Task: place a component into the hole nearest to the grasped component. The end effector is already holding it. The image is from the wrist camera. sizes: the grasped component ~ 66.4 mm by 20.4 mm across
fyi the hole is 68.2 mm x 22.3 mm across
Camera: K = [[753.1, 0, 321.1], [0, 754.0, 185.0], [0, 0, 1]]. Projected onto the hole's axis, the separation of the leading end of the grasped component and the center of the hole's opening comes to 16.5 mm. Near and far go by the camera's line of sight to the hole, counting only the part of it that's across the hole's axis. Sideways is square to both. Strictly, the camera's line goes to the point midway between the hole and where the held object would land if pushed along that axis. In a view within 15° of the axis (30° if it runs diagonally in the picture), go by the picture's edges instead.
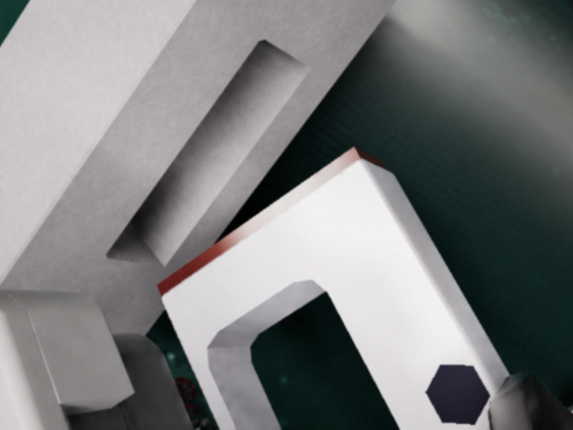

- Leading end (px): [269, 223]
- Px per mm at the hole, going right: 3.9
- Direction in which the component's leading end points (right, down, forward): [-0.44, -0.82, 0.36]
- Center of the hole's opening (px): [209, 161]
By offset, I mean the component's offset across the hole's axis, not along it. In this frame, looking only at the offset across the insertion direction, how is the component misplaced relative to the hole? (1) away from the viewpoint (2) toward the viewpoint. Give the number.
1
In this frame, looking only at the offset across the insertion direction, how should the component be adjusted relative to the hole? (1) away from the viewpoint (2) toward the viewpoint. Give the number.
2
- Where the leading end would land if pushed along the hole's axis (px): [234, 185]
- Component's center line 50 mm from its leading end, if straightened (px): [395, 360]
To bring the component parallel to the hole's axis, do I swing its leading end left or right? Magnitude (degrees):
Left, 15 degrees
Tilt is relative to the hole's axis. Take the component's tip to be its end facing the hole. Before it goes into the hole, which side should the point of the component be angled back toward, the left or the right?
It should be angled back toward the left.
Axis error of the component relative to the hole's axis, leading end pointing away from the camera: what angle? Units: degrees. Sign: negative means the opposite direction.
-11
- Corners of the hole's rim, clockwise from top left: [261, 37], [311, 68], [164, 267], [103, 257]
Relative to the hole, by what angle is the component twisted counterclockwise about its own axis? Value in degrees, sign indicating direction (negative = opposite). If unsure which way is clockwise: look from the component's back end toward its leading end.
-3
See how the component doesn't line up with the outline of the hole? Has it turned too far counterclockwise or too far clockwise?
clockwise
